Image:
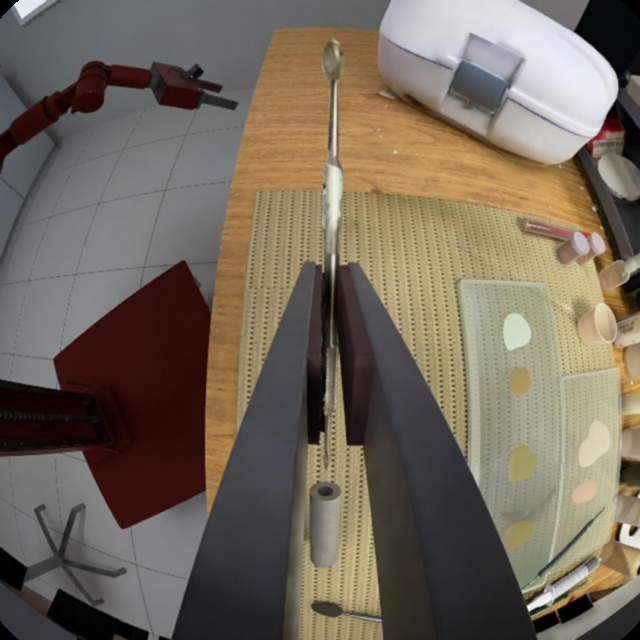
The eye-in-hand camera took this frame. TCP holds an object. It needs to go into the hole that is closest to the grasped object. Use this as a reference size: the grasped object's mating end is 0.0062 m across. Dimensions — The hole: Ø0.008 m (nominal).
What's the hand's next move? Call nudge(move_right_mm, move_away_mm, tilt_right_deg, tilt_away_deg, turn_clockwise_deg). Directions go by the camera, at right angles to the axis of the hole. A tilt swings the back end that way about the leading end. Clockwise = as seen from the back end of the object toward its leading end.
nudge(0.0, 8.2, 0, 12, 0)

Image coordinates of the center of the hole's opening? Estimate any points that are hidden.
(325, 491)

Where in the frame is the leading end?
(325, 470)

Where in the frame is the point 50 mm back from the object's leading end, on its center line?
(328, 382)

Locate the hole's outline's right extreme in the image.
(333, 491)

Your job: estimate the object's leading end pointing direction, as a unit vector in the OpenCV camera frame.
[-0.01, 0.93, 0.37]

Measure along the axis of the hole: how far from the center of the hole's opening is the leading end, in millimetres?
20 mm

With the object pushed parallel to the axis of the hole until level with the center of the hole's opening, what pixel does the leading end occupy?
(325, 501)

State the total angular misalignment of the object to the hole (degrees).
12°
